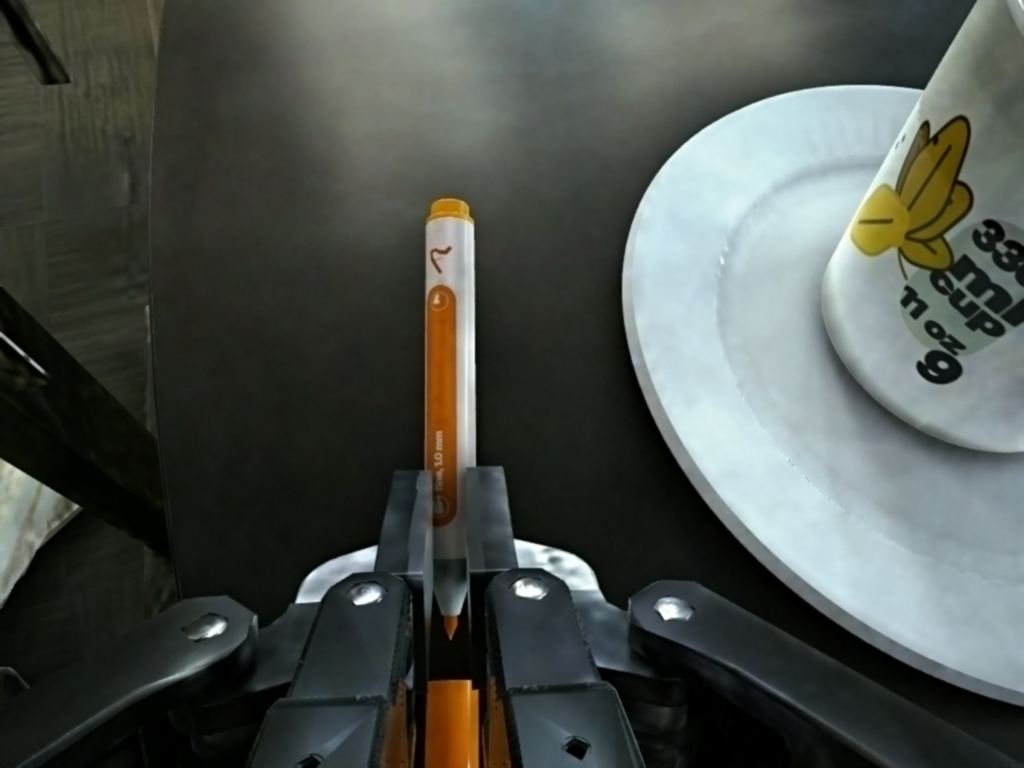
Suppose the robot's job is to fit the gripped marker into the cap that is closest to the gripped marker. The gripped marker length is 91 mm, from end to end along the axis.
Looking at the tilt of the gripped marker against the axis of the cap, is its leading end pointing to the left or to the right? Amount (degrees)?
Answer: Right, 1°

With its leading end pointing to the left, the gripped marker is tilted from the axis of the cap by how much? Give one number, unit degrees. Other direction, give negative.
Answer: -1

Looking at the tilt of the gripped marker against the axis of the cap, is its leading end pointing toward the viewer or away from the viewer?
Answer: Away

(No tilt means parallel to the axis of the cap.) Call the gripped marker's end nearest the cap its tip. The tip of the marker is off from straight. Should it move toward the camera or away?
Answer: toward

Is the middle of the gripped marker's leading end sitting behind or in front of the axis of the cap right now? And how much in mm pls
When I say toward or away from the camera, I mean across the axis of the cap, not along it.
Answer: Unclear from this view: somewhere between 11 mm in front and 2 mm behind. I'd look again from closer, or from another side.

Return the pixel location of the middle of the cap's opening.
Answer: x=452, y=681

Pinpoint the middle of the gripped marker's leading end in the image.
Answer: x=450, y=640

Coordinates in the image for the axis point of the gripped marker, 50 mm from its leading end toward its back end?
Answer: x=449, y=389

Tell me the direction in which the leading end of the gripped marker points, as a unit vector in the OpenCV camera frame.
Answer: [0.02, 0.99, -0.16]

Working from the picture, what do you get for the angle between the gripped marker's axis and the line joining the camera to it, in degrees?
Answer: 78°

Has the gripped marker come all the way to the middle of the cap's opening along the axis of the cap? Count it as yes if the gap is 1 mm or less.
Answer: No

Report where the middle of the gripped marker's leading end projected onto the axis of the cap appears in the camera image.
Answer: x=453, y=645

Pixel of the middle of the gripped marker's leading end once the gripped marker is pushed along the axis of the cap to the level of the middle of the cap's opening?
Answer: x=450, y=679

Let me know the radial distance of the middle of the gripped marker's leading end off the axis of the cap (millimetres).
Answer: 8 mm
